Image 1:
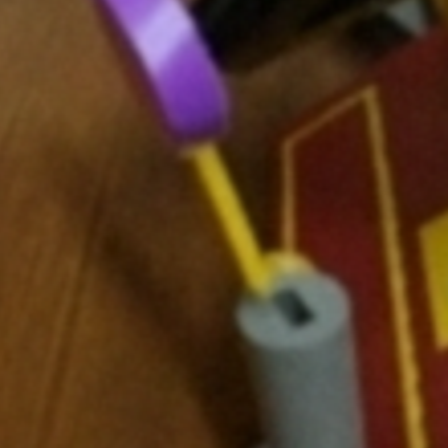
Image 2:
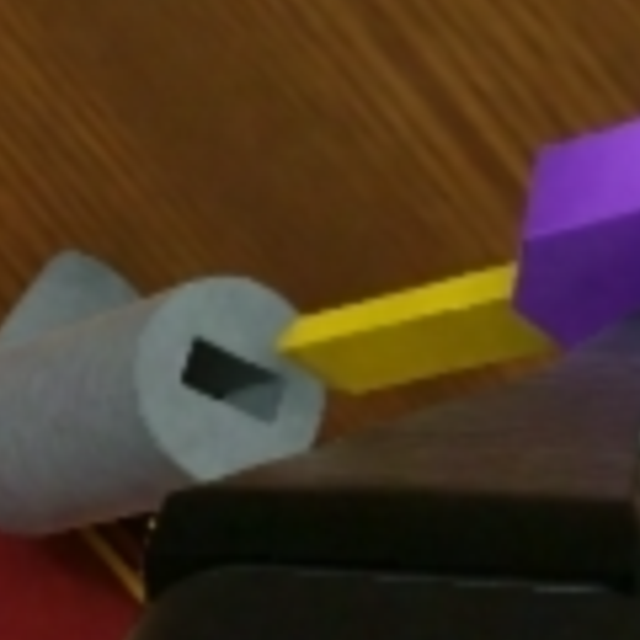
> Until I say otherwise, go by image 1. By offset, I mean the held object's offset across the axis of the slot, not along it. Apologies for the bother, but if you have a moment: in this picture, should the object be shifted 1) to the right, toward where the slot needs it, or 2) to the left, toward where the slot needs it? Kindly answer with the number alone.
1
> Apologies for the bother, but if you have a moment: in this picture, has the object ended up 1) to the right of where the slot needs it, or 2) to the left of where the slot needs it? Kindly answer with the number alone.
2
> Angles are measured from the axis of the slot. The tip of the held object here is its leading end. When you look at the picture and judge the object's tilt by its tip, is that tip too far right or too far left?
The tip is too far right.
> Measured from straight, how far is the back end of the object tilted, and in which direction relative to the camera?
10°, away from the camera
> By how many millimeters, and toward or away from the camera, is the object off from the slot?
3.2 mm away from the camera.
